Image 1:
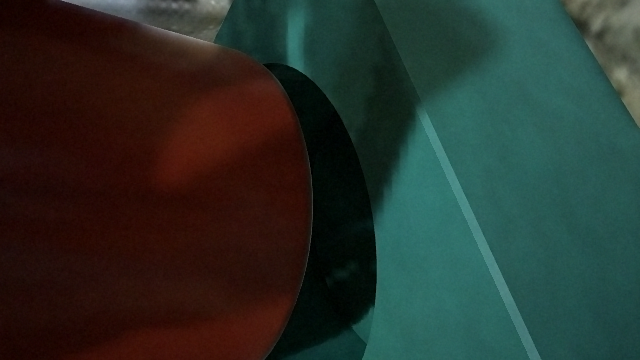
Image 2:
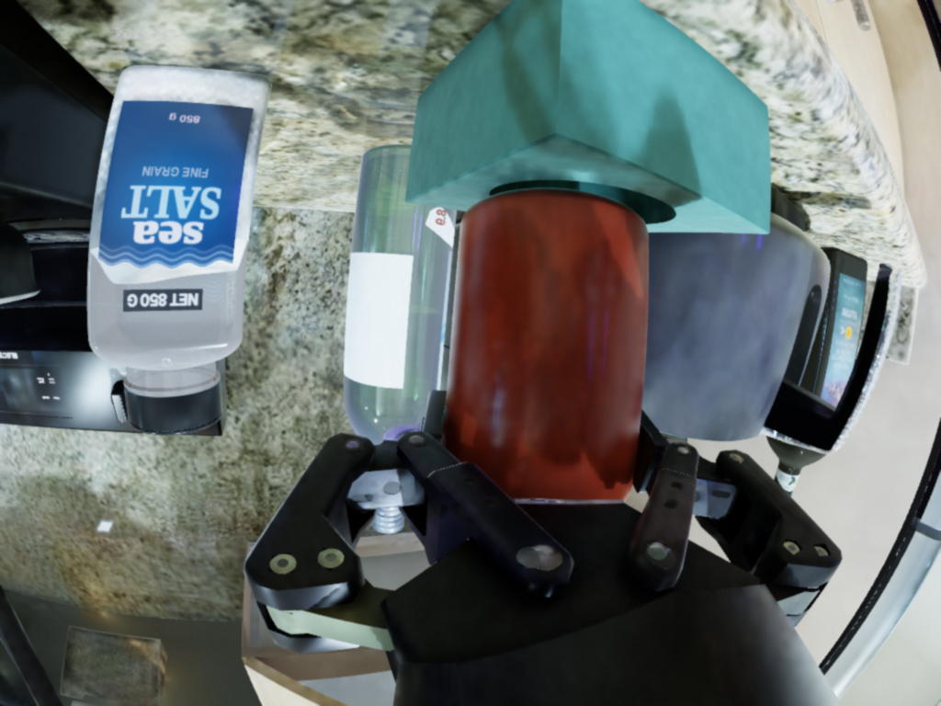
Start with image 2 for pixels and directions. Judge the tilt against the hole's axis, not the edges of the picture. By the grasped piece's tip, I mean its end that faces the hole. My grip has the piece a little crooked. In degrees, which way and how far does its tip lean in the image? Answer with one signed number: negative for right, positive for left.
3.6°

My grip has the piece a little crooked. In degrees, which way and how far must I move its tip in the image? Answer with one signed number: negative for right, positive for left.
-3.6°

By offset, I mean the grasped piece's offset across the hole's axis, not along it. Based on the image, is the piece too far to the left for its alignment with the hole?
Yes

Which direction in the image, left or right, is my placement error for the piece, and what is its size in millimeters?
Left, 10 mm

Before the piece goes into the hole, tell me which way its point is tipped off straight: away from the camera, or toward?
Away

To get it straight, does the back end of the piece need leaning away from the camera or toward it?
Away from the camera
